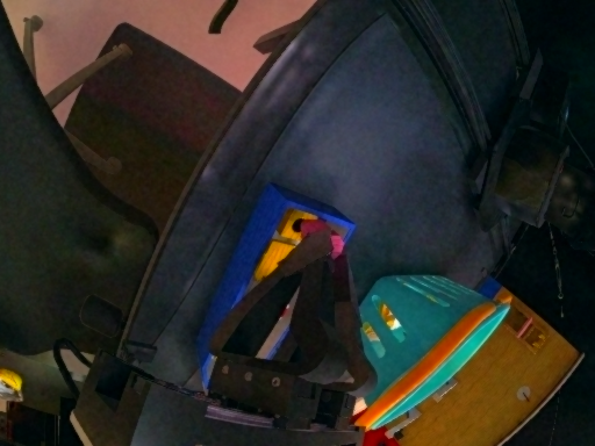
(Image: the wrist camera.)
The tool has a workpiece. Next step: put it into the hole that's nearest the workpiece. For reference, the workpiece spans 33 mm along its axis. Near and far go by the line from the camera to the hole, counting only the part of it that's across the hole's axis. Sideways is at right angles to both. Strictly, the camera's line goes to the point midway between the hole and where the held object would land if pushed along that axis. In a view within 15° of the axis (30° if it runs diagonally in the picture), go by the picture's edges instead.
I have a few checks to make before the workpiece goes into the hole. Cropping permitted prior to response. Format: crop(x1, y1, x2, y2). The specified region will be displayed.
crop(250, 170, 370, 290)
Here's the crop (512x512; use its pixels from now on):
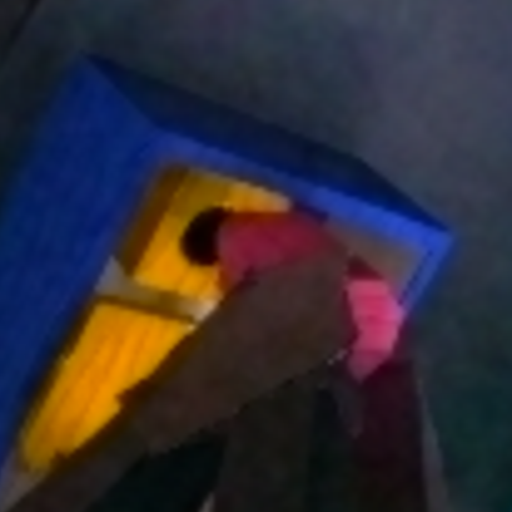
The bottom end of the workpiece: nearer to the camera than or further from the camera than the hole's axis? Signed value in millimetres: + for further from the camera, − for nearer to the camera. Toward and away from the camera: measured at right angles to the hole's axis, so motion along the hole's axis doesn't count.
-5.1
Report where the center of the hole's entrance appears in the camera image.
(214, 239)
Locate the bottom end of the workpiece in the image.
(239, 232)
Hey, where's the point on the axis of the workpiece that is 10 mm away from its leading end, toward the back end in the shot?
(268, 260)
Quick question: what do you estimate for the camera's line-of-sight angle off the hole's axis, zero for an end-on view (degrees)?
41
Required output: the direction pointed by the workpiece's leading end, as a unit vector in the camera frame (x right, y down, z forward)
[-0.40, -0.41, 0.82]
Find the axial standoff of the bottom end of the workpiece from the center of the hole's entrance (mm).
8.7
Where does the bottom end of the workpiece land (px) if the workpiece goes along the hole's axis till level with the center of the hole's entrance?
(214, 206)
